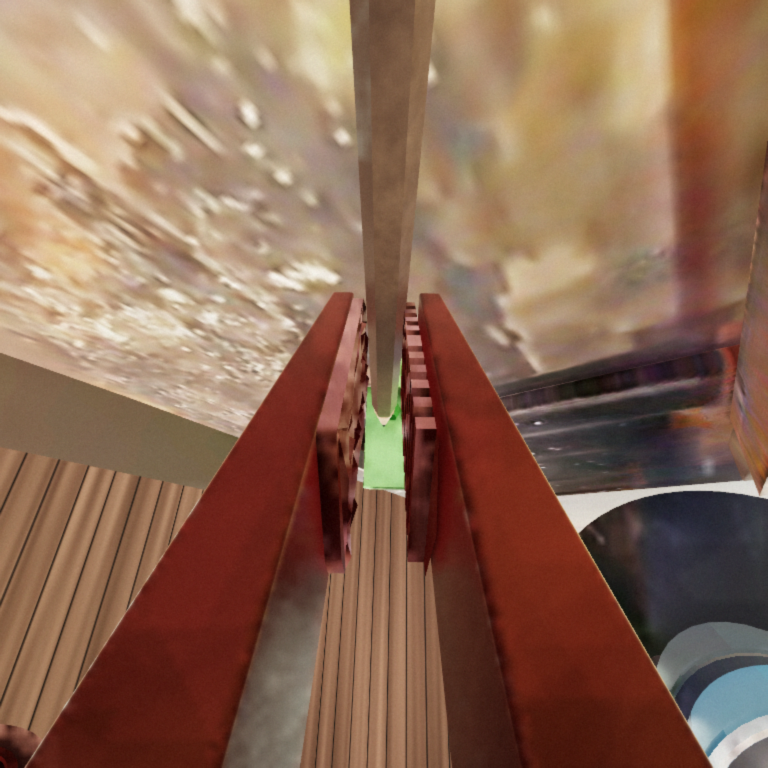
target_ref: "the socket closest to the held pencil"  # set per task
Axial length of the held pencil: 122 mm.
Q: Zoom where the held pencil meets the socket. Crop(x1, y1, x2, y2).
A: crop(330, 380, 430, 480)
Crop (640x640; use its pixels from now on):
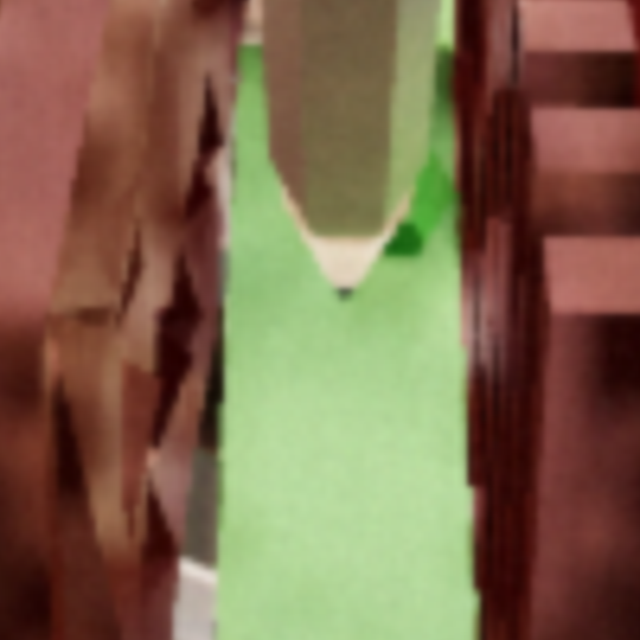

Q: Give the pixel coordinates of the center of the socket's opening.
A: (379, 190)

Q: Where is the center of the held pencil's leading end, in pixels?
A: (344, 294)

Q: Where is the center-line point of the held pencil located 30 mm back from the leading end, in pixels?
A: (349, 61)

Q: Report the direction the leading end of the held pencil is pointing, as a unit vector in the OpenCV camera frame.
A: [-0.01, 0.42, 0.91]

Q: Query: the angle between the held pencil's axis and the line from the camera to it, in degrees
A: 18.8 deg

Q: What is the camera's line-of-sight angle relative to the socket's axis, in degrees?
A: 11.7 deg

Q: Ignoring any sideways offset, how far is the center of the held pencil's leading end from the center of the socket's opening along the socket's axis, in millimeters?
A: Unclear when looking along the axis: about 0 to 4 mm. A look from the side would settle it.

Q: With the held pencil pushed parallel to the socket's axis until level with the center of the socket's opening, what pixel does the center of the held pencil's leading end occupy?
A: (344, 296)

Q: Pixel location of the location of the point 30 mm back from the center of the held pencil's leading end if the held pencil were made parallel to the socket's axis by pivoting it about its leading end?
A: (335, 175)

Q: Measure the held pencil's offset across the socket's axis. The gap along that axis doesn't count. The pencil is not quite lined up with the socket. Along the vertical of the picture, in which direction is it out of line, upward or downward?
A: Downward

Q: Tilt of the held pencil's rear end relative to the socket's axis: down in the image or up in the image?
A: up
